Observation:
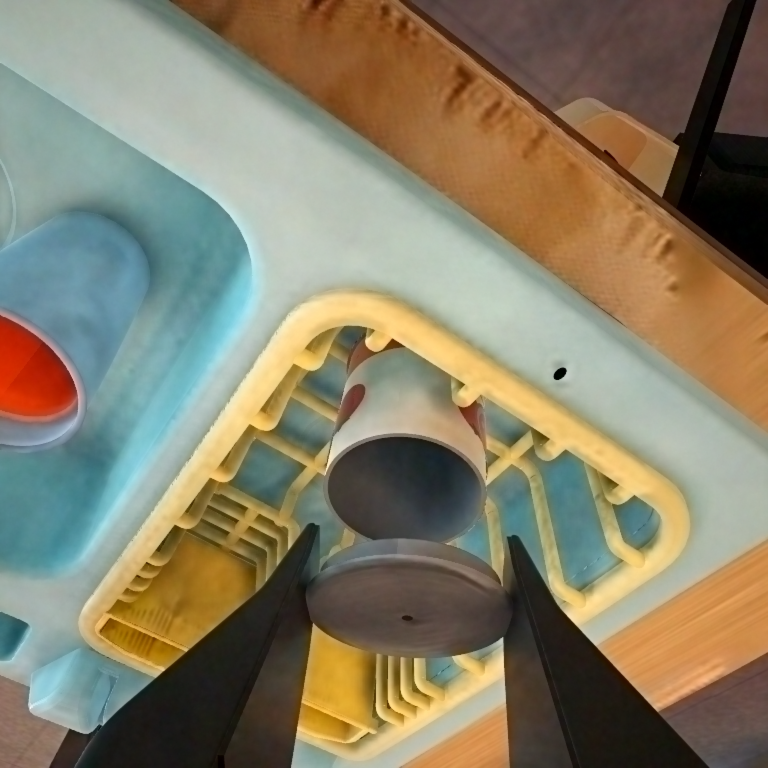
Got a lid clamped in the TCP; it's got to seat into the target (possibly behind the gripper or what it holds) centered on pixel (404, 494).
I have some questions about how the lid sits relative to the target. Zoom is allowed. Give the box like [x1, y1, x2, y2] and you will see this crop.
[220, 300, 630, 710]
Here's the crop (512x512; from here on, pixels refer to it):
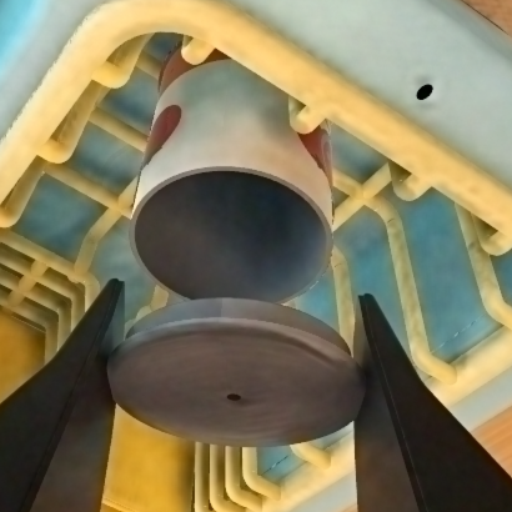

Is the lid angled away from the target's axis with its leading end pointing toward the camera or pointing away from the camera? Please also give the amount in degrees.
toward, 10 deg

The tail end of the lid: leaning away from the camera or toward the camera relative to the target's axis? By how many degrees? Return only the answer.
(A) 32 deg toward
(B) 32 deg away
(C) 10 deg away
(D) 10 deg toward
C
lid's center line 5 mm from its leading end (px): (235, 383)
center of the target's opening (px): (229, 242)
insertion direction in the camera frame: [0.08, -0.59, 0.80]
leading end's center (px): (236, 357)
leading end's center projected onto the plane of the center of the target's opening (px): (245, 221)

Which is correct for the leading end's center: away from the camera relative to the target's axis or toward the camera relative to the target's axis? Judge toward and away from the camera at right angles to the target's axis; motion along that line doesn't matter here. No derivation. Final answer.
toward
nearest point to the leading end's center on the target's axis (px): (218, 379)
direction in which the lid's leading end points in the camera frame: [0.08, -0.73, 0.68]
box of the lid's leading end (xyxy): [124, 296, 352, 407]

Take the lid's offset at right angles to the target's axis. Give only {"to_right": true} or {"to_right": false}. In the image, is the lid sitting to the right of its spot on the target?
{"to_right": true}

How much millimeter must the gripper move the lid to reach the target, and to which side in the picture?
3 mm to the left
